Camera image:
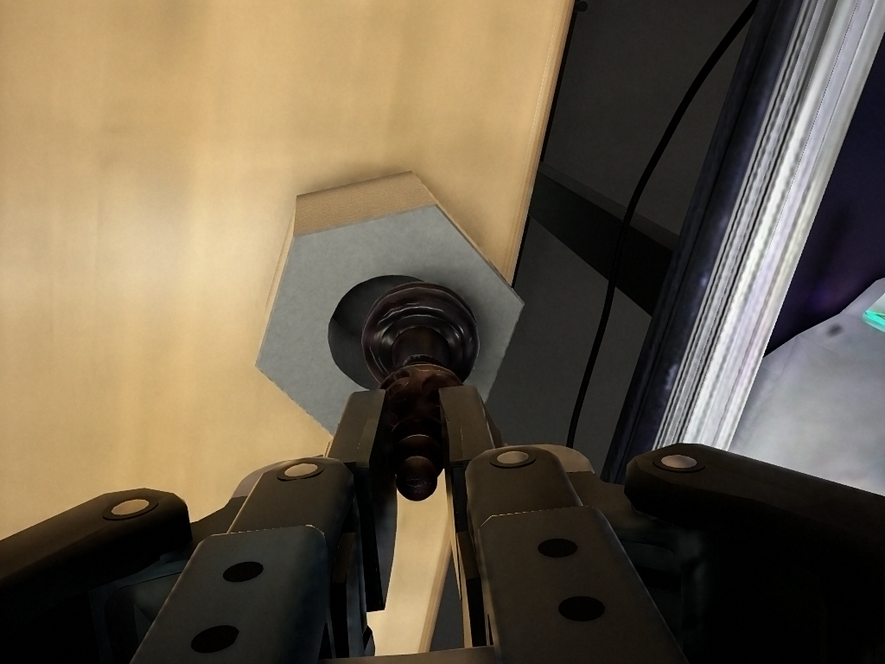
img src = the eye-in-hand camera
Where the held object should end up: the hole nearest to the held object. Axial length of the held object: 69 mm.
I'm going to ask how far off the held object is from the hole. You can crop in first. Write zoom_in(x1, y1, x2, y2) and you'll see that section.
zoom_in(250, 160, 640, 550)
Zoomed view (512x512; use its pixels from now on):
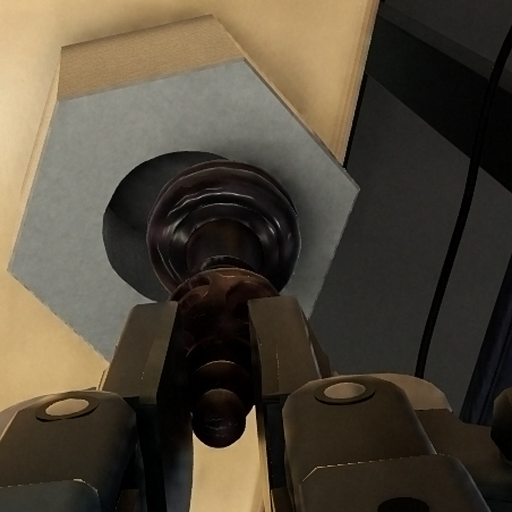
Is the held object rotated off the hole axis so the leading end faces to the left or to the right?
Right
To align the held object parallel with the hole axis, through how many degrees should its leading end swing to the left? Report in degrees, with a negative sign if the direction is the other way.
+8
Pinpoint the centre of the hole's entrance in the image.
(186, 230)
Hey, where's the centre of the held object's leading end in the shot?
(224, 228)
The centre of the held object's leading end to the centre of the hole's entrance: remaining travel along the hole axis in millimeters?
3.3 mm
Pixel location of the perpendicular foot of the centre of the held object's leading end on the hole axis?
(188, 236)
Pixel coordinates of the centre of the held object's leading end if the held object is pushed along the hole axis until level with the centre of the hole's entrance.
(221, 222)
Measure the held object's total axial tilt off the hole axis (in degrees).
8
